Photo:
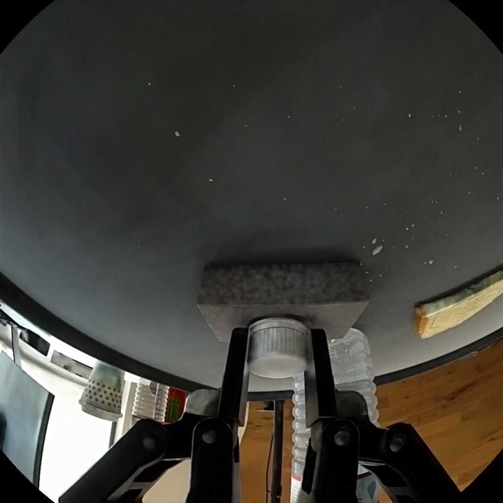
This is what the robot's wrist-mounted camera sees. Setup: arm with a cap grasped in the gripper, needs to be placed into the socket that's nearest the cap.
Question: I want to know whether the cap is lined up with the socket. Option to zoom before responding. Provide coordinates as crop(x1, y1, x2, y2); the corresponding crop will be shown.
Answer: crop(210, 260, 350, 400)
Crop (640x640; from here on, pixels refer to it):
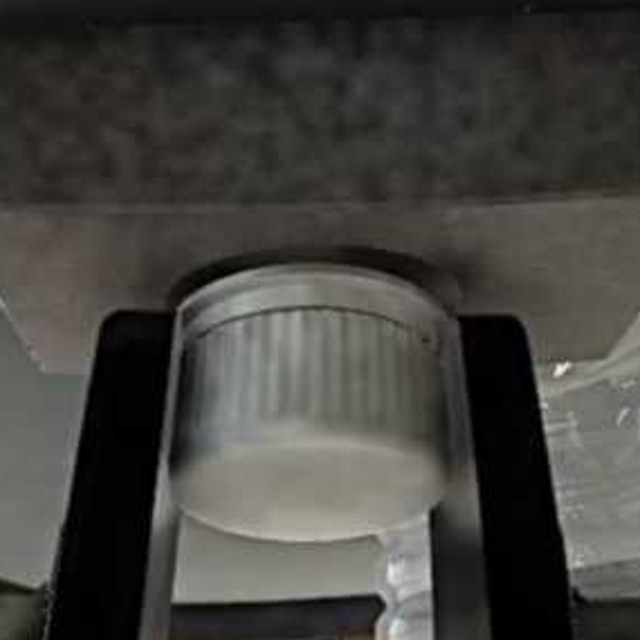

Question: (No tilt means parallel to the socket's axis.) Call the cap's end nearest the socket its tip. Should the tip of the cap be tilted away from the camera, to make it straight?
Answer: No
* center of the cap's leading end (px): [308, 341]
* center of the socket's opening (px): [313, 310]
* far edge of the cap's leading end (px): [309, 406]
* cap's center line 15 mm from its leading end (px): [306, 482]
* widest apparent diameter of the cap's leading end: 285 px
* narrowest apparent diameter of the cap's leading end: 147 px
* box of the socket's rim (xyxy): [164, 245, 461, 359]
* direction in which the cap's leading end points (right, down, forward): [0.08, -0.60, 0.80]
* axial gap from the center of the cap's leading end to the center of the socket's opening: 3.0 mm
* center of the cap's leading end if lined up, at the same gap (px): [313, 338]
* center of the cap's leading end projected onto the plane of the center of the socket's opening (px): [308, 312]
